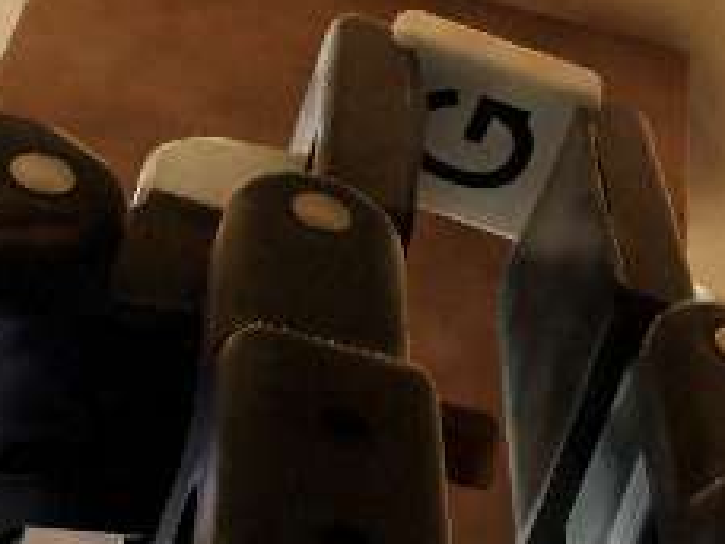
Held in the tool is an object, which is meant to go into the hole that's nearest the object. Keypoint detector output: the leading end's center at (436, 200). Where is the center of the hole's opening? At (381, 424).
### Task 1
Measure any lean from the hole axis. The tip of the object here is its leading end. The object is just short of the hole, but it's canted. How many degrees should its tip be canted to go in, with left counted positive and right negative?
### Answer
-4.5°
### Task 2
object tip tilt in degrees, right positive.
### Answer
-4.5
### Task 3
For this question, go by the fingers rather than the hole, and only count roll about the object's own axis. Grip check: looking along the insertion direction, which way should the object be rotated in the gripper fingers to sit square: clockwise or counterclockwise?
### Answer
Counterclockwise
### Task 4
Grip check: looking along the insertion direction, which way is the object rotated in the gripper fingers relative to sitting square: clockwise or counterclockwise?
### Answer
Clockwise
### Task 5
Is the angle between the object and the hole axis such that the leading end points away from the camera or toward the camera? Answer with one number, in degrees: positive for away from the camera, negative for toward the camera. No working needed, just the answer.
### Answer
-6.1
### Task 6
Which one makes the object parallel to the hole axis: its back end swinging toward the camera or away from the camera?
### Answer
toward
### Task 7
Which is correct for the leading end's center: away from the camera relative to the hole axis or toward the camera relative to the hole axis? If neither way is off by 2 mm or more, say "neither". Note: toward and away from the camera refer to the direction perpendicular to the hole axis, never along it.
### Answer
away
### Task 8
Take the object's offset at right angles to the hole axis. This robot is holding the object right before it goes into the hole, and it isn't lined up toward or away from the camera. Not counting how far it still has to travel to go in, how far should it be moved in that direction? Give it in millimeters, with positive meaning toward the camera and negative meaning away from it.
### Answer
+5.6 mm
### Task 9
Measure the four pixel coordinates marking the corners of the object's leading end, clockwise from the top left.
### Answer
(341, 150), (535, 218), (532, 252), (334, 182)
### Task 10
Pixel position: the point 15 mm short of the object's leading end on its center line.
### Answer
(489, 81)
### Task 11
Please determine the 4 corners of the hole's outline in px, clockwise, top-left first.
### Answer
(273, 356), (502, 416), (493, 493), (256, 431)
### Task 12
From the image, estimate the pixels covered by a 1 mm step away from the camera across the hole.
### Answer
9.4
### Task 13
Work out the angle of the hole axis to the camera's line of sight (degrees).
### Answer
34.6°
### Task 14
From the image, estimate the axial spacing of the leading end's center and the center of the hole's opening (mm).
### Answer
25.4 mm
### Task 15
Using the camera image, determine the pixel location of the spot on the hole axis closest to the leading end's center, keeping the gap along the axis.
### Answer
(437, 255)
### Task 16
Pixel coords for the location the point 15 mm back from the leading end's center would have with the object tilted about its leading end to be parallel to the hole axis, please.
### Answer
(472, 88)
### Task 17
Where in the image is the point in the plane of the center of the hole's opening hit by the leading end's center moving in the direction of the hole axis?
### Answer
(381, 368)
